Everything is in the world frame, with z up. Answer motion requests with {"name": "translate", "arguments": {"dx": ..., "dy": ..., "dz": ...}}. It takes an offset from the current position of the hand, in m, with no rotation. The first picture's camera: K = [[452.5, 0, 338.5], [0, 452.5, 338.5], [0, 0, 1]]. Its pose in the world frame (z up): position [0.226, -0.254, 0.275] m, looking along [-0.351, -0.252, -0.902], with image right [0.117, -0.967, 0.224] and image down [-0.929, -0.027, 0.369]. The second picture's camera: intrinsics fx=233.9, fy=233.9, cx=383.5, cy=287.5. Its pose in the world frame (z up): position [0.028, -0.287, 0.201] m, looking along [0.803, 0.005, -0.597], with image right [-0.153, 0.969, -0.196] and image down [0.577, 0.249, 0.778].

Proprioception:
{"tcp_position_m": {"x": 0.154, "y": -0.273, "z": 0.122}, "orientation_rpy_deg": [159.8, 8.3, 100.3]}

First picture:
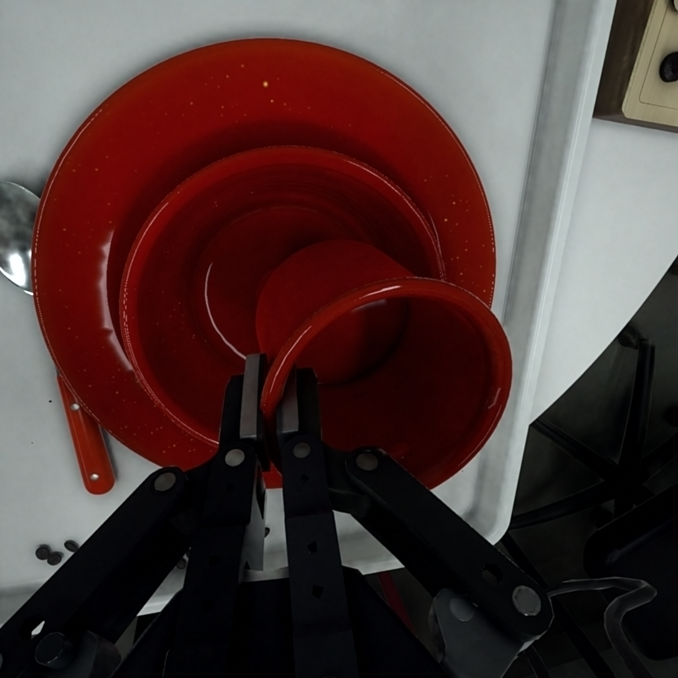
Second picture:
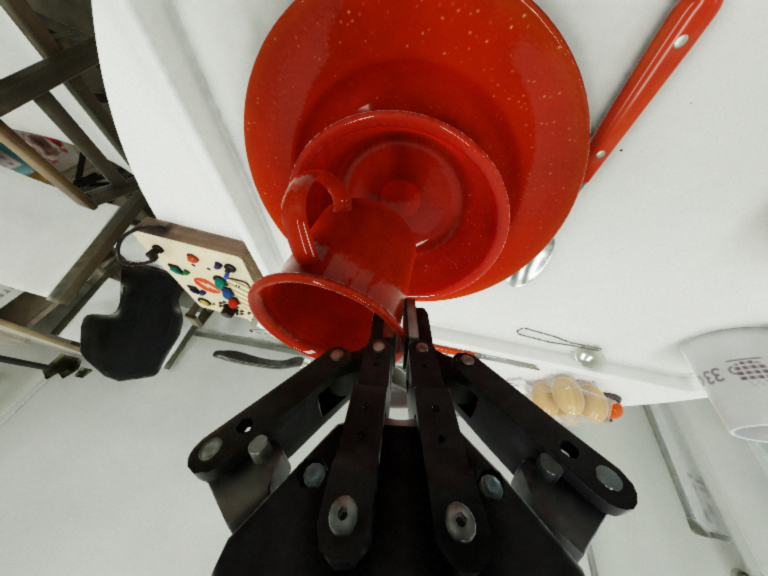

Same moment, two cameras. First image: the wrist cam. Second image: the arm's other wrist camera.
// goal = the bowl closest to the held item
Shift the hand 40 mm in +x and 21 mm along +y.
{"name": "translate", "arguments": {"dx": 0.040, "dy": 0.021, "dz": 0.000}}
